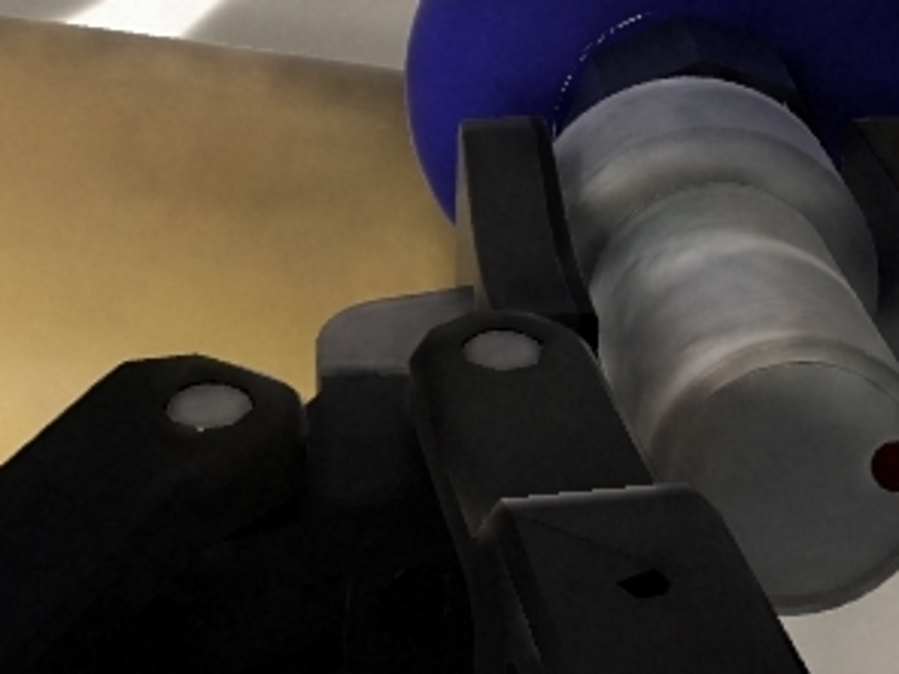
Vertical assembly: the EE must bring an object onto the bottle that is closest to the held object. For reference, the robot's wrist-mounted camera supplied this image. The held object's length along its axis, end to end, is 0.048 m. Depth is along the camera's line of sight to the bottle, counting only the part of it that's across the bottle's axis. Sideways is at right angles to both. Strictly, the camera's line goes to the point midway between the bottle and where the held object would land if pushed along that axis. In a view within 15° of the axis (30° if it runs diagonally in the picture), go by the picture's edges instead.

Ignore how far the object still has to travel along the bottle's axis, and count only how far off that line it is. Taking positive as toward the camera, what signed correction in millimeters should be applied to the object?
+2.7 mm

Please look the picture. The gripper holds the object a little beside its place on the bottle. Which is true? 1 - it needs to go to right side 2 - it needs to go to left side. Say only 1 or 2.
1

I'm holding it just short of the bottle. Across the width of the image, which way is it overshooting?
To the left.

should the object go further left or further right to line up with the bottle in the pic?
further right

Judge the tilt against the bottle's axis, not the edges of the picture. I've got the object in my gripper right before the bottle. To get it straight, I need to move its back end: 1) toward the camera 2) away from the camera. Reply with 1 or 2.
2

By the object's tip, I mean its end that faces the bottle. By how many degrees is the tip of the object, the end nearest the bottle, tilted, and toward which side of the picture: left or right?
4° to the left

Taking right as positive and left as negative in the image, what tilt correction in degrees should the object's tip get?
4°

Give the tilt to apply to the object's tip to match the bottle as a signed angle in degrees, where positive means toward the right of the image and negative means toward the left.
+4°
